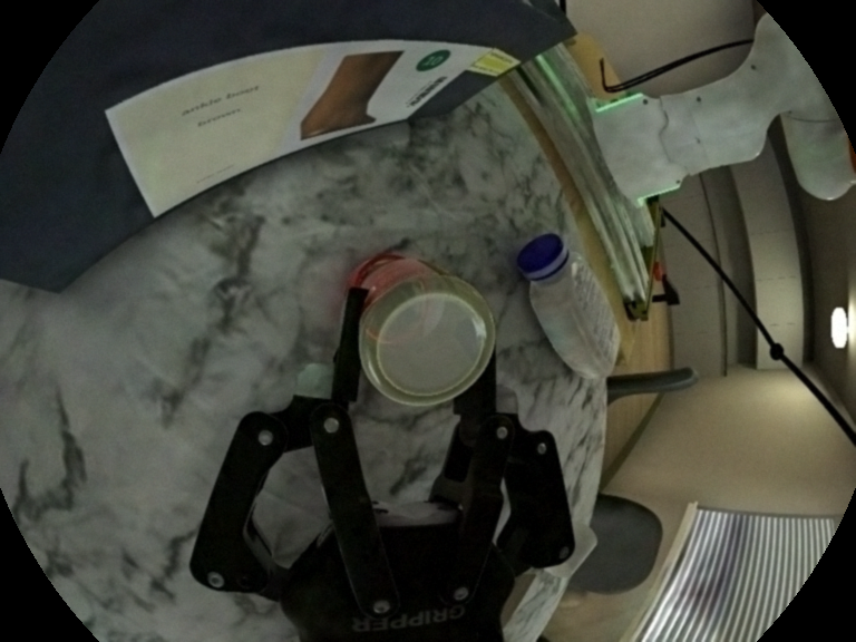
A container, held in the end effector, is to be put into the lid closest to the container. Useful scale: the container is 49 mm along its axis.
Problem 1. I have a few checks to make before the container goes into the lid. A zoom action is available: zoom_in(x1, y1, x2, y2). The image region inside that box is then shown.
zoom_in(310, 210, 540, 440)
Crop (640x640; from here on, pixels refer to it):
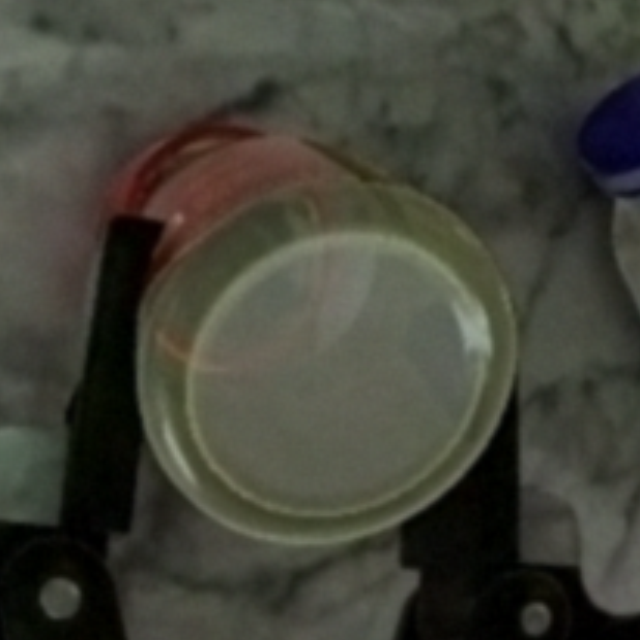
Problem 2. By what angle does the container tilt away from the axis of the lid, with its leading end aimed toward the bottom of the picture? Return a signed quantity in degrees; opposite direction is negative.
-18
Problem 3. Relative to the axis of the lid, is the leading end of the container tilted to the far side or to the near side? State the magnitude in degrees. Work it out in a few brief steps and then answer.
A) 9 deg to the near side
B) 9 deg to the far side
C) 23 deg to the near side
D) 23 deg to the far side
Leading end at x=255, y=262
30 mm back along its center line: x=301, y=328
If it were straight, that would be at x=374, y=239
The difference has a component of 72.2 px to the near side
At about 6.2 px/mm, that's 72.2 / 6.2 = 11.6 mm
Its rear end leans asin(11.6 / 30) = 23° that way, so its leading end points to the far side
Answer: D
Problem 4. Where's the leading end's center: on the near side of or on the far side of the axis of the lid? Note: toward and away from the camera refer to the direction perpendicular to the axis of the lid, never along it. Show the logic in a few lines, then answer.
Leading end at x=255, y=262, lid at x=237, y=244
Gap along the axis ≈ 14.0 mm
Pushed straight in, it lands at x=213, y=270
Its miss has a component of 28.9 px to the near side
Scale that way ≈ 4.97 px/mm
Offset = 28.9 / 4.97 = 5.8 mm
Answer: near side
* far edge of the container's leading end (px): x=375, y=252
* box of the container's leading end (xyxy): [129, 137, 375, 377]
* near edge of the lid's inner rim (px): x=134, y=266
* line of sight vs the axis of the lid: 31 deg
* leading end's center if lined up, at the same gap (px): x=280, y=234
